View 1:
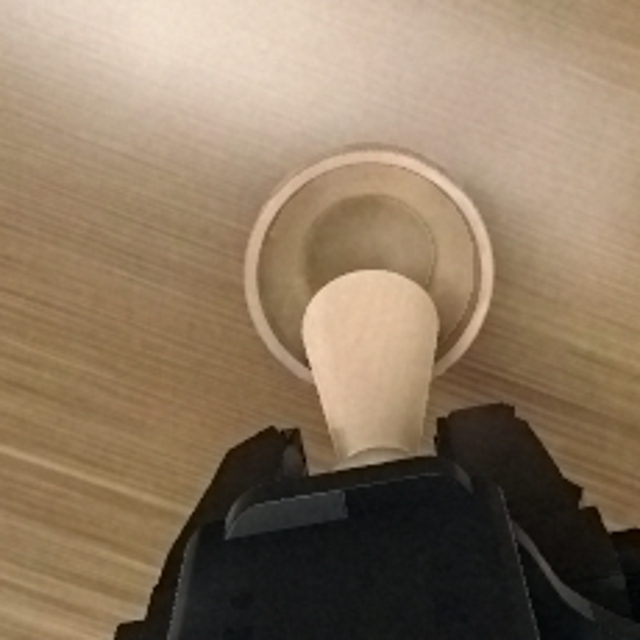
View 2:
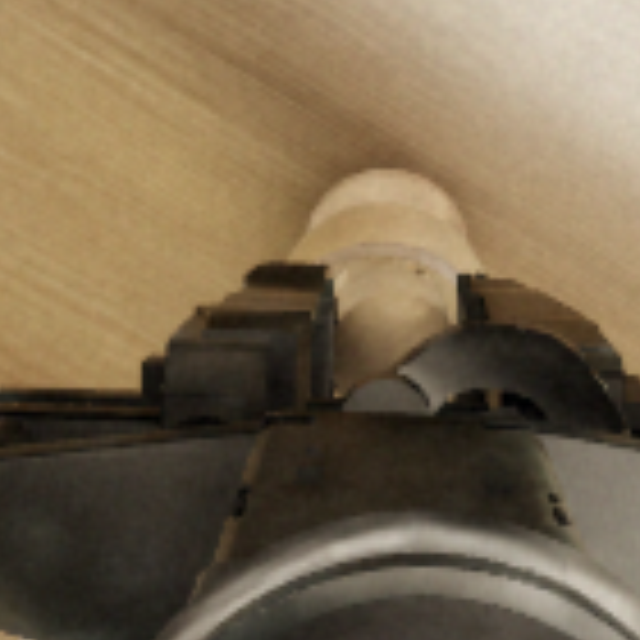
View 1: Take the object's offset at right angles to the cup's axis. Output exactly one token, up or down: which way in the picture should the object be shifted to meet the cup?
up

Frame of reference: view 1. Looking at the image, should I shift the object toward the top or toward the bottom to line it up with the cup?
Shift it toward the top of the image.

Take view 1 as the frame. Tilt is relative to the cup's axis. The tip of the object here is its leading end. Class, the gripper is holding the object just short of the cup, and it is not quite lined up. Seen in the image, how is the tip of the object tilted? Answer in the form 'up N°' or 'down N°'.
up 22.7°
